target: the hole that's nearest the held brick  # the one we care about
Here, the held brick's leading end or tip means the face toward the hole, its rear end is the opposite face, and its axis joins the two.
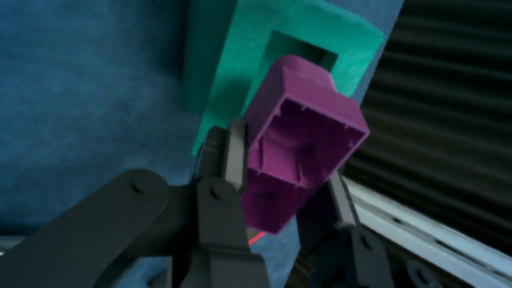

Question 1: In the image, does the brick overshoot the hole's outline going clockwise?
Yes.

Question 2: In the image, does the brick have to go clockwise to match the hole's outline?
No.

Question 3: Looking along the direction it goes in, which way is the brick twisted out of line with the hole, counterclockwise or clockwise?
It's twisted 6° clockwise out of line.

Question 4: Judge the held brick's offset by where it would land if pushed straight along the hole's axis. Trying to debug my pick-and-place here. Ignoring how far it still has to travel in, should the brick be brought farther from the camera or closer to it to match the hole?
Farther

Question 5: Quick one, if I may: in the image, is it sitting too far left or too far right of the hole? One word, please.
left

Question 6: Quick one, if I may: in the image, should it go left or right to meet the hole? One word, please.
right

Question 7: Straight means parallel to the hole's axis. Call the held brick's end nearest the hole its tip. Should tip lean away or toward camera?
away

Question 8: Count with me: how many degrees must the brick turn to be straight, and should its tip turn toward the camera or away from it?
7 degrees, away from the camera.

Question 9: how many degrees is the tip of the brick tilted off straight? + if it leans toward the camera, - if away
+7°
